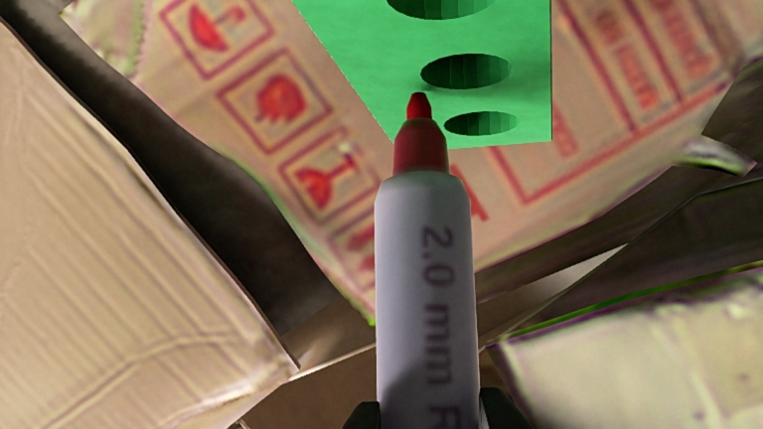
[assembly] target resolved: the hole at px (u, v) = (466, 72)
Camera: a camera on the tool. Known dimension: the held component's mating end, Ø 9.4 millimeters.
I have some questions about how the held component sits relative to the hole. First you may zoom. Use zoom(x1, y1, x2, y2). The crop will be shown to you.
zoom(310, 0, 570, 260)
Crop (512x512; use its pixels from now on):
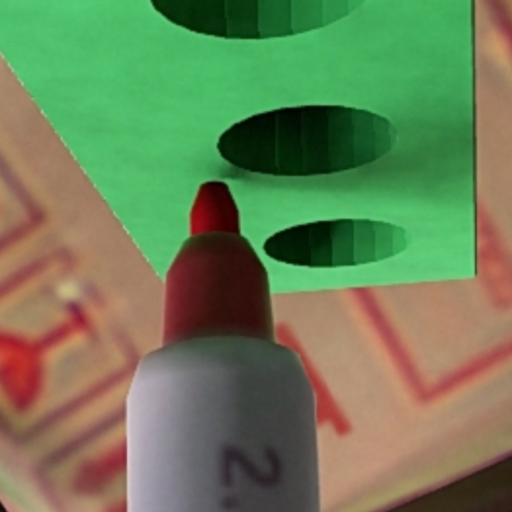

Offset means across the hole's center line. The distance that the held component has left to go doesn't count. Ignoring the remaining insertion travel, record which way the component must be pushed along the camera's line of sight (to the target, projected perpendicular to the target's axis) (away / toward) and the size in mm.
Toward, 5.7 mm

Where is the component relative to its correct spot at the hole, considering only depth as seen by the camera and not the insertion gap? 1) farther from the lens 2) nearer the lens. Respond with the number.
1

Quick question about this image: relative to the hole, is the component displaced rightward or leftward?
It's displaced leftward.

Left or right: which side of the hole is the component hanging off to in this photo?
left

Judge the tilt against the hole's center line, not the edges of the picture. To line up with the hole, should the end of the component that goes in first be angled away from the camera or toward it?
toward

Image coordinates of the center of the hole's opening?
[306, 142]

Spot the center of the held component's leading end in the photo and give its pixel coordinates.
[213, 181]

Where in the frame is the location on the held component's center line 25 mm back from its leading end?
[222, 454]

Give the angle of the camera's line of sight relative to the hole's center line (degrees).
67 degrees

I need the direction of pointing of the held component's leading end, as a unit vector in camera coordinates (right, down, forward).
[-0.02, -0.96, 0.27]

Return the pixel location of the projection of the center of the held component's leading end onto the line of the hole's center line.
[307, 152]

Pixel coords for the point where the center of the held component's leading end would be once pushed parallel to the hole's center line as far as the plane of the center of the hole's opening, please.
[213, 172]

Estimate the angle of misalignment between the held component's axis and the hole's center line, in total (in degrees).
4 degrees
